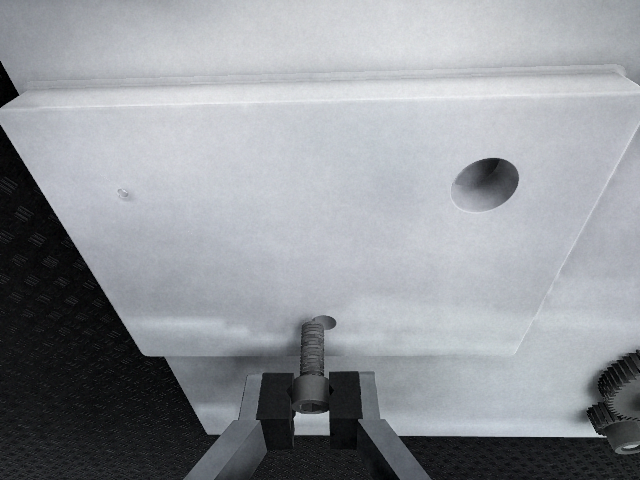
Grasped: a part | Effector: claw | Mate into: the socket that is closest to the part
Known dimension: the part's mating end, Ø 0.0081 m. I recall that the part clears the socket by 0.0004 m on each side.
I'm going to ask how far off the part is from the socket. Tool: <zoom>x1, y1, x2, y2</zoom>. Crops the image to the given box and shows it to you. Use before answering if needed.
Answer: <zoom>260, 300, 380, 420</zoom>
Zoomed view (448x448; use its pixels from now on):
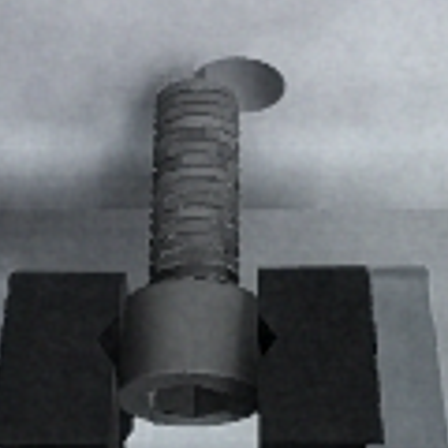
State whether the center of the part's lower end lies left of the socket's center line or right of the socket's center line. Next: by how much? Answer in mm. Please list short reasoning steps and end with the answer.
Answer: Leading end at [197, 101], socket at [238, 87]
Gap along the axis ≈ 1.9 mm
Pushed straight in, it lands at [198, 85]
Its miss has a component of 39.7 px left
Scale that way ≈ 10.21 px/mm
Offset = 39.7 / 10.21 = 3.9 mm
So: 3.9 mm left
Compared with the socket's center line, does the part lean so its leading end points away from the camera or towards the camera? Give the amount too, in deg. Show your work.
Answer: If it were straight, the part would be seen about 54° from end-on
It's seen about 60° from end-on
Its rear end leans 60 - 54 = 6° away from the camera, so its leading end points towards the camera
So: 6 deg towards
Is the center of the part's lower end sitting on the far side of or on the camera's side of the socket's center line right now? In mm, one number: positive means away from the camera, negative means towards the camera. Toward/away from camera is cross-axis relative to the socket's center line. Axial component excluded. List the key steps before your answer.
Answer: Leading end at [197, 101], socket at [238, 87]
Gap along the axis ≈ 1.9 mm
Pushed straight in, it lands at [198, 85]
Its miss has a component of 1.2 px towards the camera
Scale that way ≈ 6.17 px/mm
Offset = 1.2 / 6.17 = 0.2 mm
So: -0.2
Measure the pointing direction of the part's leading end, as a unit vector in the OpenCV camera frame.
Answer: [0.01, -0.73, 0.68]
